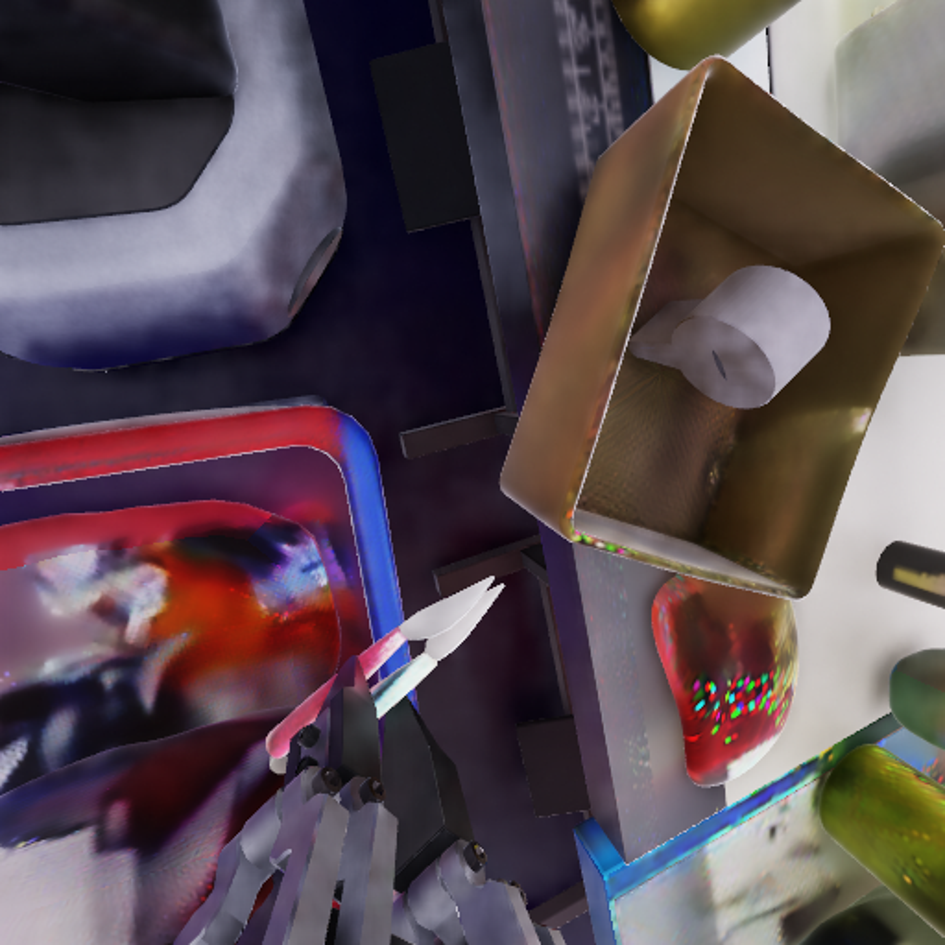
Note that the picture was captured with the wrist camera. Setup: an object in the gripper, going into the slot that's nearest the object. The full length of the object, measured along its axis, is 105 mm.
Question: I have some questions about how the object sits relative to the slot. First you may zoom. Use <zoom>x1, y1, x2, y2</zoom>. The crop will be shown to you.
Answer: <zoom>360, 240, 940, 820</zoom>
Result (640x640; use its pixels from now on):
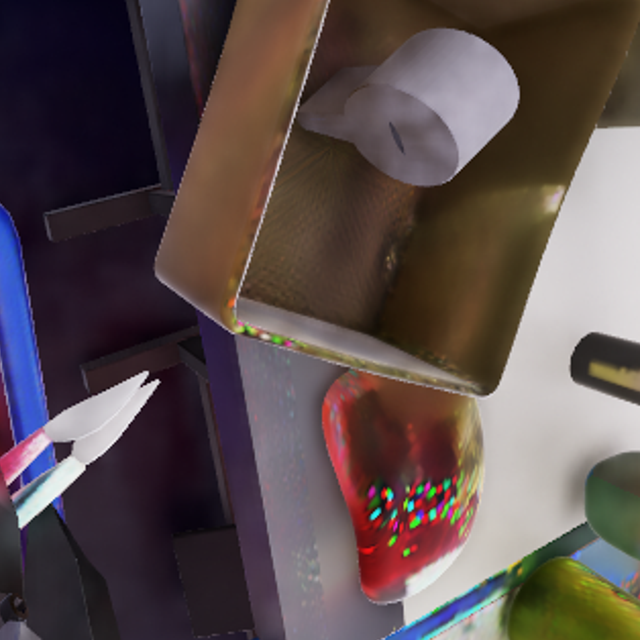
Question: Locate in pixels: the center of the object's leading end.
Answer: (153, 376)
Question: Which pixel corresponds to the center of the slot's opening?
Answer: (397, 138)
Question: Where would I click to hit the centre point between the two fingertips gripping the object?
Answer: (13, 480)
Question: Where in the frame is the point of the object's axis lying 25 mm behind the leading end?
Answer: (91, 427)
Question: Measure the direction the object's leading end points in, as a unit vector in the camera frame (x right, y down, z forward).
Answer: [0.74, -0.66, -0.13]
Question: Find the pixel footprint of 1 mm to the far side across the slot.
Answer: 2.0
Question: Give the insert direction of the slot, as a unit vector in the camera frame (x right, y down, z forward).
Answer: [0.72, -0.68, 0.14]
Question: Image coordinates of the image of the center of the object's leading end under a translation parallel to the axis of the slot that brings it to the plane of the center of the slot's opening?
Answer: (389, 143)
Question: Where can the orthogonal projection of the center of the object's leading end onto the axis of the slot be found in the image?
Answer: (154, 376)
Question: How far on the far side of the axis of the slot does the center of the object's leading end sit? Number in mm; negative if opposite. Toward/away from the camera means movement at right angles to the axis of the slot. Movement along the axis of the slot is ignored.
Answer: +5
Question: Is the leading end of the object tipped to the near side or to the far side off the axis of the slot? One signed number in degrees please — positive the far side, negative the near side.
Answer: -15
